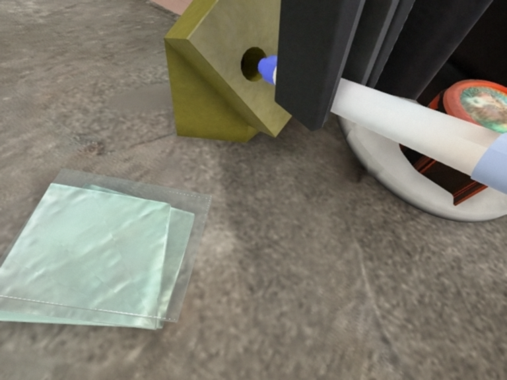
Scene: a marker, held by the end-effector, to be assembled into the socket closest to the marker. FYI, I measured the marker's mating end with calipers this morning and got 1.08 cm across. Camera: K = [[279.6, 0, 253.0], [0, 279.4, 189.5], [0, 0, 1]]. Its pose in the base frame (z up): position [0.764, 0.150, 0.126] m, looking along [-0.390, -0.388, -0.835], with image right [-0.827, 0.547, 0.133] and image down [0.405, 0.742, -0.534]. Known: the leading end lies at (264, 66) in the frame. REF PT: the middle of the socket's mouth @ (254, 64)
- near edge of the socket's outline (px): (240, 62)
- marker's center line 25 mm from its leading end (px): (304, 82)

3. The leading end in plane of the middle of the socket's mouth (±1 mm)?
no
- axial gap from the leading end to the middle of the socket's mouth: 7.4 mm
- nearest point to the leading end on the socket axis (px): (264, 66)
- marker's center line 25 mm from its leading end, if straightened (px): (303, 72)
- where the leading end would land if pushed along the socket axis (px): (254, 64)

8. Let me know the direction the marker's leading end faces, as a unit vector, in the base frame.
[0.01, -0.94, -0.33]

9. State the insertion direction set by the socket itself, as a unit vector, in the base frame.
[0.00, -0.89, -0.46]

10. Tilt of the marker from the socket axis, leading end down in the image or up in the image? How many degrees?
8° up

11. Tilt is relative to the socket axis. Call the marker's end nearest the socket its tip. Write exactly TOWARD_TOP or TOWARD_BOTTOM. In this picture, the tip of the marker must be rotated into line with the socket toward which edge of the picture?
TOWARD_BOTTOM

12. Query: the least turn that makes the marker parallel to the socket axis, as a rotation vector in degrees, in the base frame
[8, 0, -1]

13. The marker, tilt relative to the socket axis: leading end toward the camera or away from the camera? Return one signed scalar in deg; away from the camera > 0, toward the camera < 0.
-3

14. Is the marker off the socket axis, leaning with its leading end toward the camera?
yes
